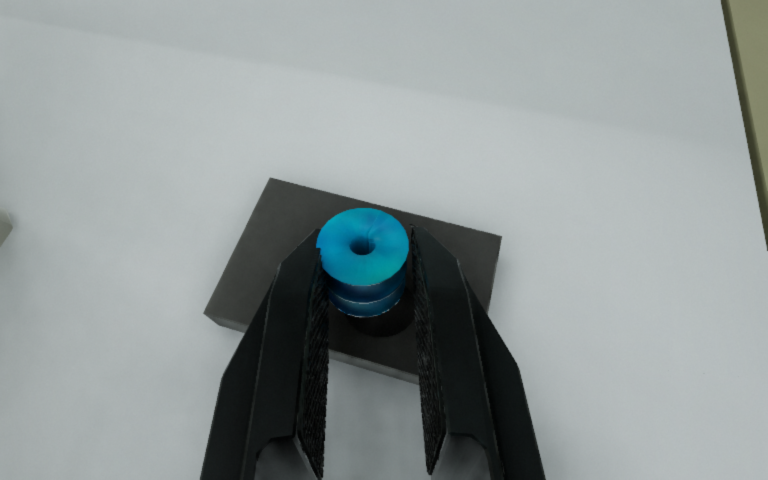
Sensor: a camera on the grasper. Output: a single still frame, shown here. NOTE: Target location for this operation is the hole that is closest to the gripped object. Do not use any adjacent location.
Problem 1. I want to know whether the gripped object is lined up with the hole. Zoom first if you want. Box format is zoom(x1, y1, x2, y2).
zoom(250, 190, 440, 380)
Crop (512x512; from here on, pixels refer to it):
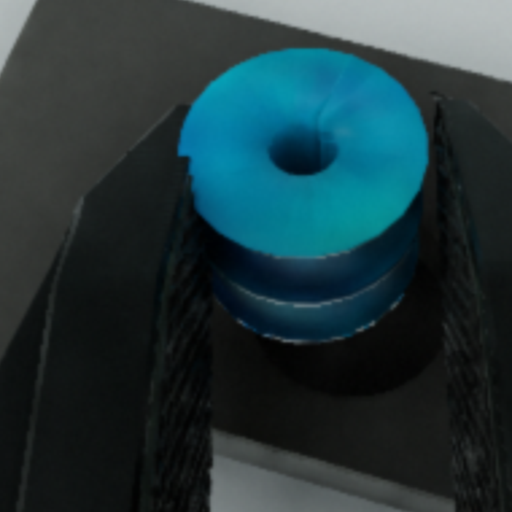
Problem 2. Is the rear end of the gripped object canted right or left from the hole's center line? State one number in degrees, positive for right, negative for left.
0
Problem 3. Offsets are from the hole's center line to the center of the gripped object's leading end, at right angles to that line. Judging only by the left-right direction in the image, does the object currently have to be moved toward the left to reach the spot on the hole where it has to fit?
No
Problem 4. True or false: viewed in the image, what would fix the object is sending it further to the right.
True
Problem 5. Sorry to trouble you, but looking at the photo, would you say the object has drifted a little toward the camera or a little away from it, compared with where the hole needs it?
away
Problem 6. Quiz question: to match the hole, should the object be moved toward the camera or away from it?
Toward it
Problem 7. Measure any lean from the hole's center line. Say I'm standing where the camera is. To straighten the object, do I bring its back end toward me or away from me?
Toward
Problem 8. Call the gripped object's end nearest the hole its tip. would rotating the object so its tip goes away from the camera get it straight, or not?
yes
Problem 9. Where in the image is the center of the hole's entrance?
x=351, y=293
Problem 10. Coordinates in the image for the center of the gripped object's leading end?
x=309, y=242
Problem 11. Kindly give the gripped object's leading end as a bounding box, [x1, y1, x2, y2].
[200, 151, 418, 343]
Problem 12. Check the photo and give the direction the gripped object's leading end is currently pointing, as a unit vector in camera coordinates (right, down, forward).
[0.00, 0.57, 0.82]
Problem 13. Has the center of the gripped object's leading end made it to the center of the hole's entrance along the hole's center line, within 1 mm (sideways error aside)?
No
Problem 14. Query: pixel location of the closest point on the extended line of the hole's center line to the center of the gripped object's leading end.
x=352, y=256
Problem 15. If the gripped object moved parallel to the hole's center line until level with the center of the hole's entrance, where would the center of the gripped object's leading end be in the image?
x=313, y=280
